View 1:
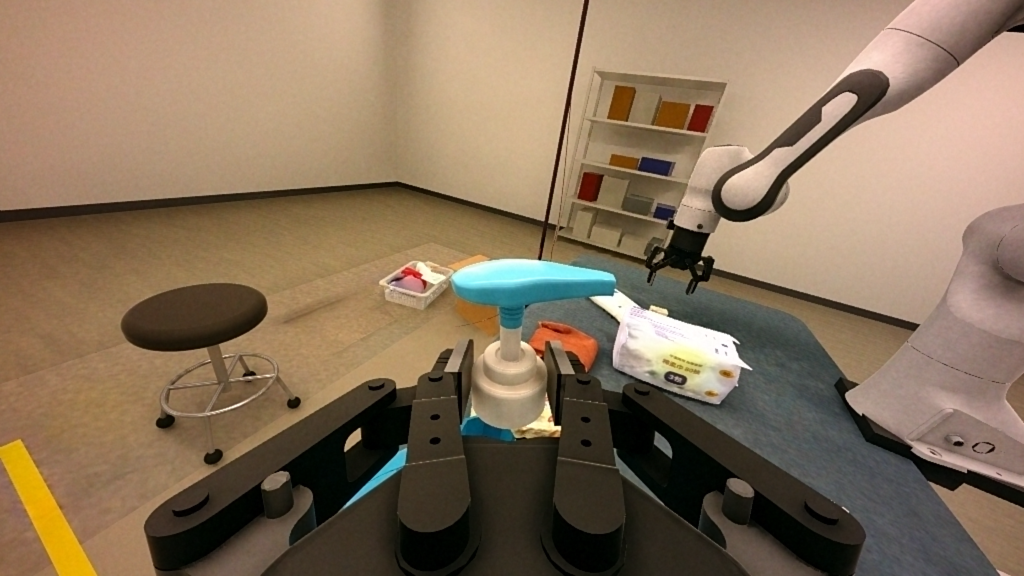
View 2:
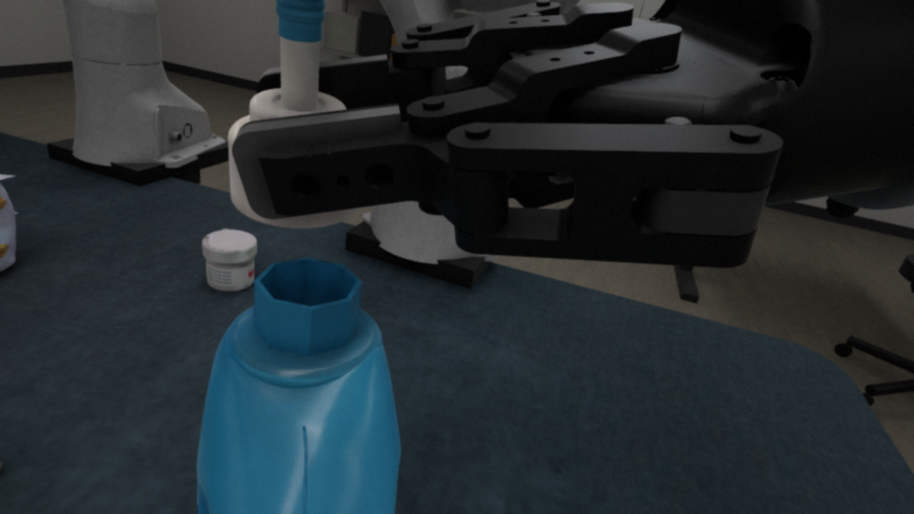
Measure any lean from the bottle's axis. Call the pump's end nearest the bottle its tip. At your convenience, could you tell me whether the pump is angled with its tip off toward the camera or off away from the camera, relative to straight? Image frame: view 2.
Away

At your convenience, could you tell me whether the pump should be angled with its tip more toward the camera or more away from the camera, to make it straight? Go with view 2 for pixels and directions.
Toward

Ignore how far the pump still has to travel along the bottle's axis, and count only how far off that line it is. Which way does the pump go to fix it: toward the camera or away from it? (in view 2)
Toward the camera, 8 mm.

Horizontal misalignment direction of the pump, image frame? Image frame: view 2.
left

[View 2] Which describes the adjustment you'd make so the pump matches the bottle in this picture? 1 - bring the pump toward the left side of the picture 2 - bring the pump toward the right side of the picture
2

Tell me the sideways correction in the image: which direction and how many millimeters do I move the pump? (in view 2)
Right, 4 mm
